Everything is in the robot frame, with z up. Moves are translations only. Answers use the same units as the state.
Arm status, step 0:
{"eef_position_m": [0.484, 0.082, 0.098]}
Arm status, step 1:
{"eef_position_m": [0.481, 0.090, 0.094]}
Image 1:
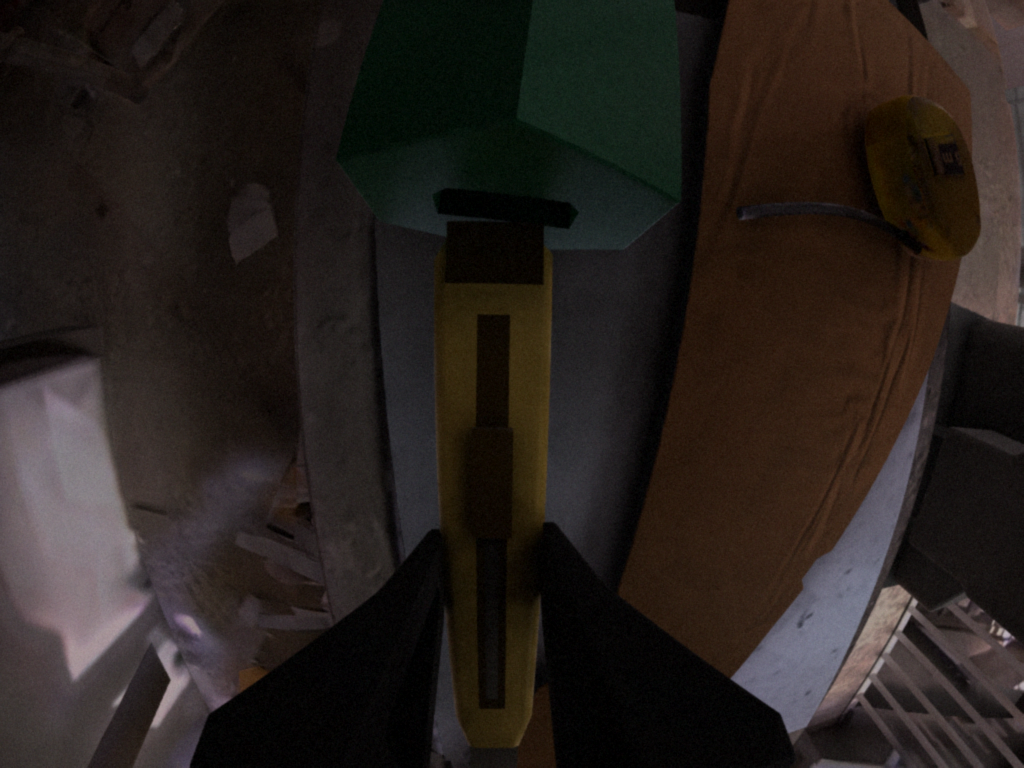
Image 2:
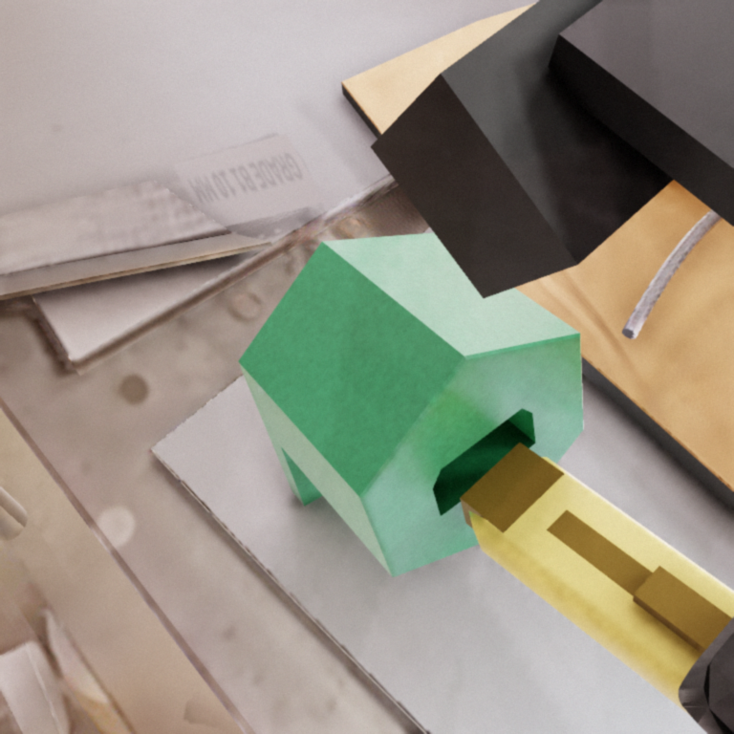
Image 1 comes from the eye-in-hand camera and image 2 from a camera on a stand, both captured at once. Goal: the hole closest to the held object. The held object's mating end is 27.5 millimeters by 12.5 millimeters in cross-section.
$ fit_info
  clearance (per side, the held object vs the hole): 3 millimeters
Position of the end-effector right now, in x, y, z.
[0.481, 0.090, 0.094]
